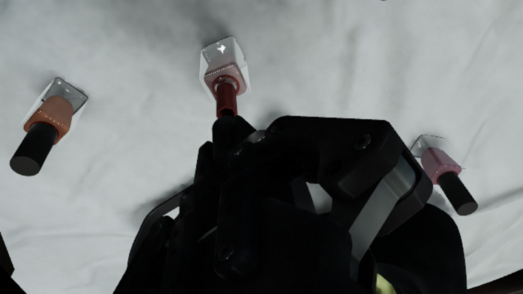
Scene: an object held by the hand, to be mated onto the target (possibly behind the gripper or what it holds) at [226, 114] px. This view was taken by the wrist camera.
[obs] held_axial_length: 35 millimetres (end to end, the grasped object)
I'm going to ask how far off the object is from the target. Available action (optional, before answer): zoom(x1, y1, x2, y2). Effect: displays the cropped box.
zoom(170, 70, 270, 170)
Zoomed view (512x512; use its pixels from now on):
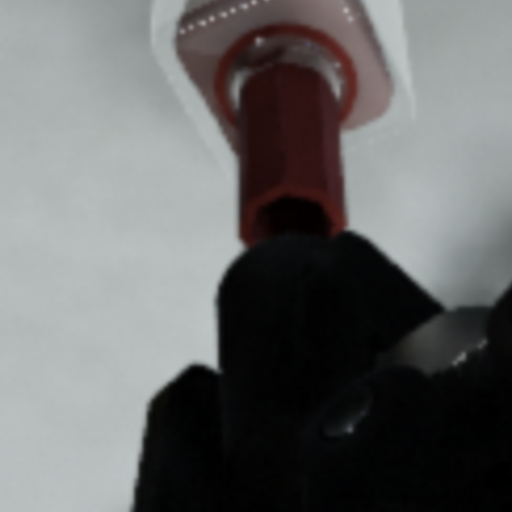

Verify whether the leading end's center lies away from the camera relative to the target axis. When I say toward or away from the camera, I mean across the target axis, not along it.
No

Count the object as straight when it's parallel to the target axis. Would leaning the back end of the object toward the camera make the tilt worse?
Yes

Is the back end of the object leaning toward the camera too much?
Yes

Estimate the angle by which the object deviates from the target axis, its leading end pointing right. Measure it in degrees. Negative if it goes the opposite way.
-2

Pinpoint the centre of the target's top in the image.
(292, 229)

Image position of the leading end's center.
(293, 302)

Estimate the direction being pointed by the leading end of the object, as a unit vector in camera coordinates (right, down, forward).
[-0.14, -0.52, 0.84]

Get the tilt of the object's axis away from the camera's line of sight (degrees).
29°

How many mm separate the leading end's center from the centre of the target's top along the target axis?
17.6 mm

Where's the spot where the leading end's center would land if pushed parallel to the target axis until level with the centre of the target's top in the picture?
(289, 210)
